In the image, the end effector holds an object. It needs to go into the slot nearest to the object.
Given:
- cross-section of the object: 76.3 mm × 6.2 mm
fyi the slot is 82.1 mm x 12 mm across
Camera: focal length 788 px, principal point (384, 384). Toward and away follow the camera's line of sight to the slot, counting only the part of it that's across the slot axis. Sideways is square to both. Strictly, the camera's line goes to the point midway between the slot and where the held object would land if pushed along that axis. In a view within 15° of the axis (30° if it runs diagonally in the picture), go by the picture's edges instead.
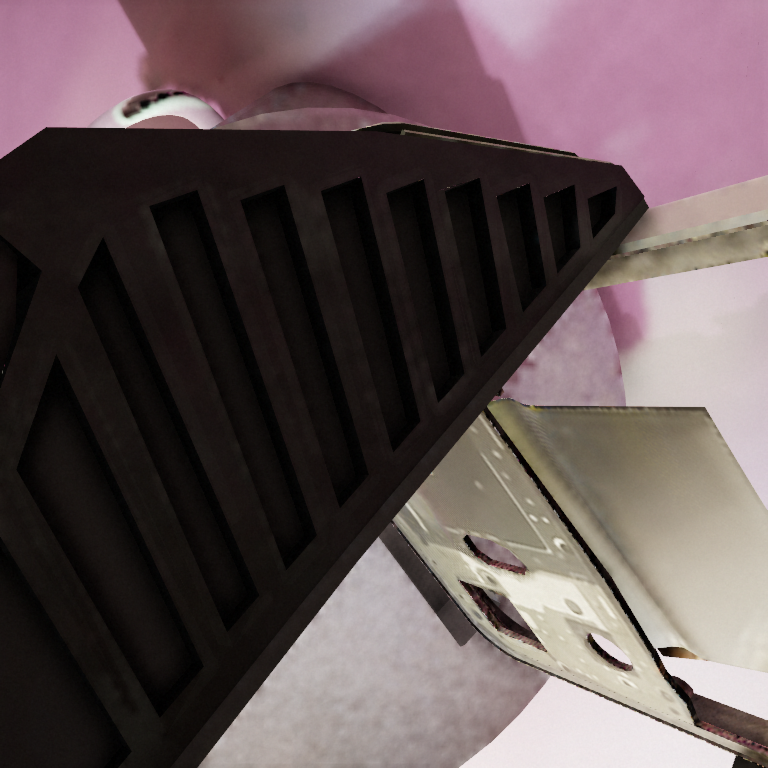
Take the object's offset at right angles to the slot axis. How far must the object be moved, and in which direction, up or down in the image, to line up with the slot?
2.5 mm up

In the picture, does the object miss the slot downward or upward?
It misses downward in the picture.

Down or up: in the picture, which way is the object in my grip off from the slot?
down

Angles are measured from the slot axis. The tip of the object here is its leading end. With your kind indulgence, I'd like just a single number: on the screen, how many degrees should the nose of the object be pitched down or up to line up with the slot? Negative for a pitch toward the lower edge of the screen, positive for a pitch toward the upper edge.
+5.1°

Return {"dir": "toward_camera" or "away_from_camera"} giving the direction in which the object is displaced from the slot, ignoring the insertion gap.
{"dir": "away_from_camera"}

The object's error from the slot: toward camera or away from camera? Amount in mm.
Away from camera, 3.0 mm.
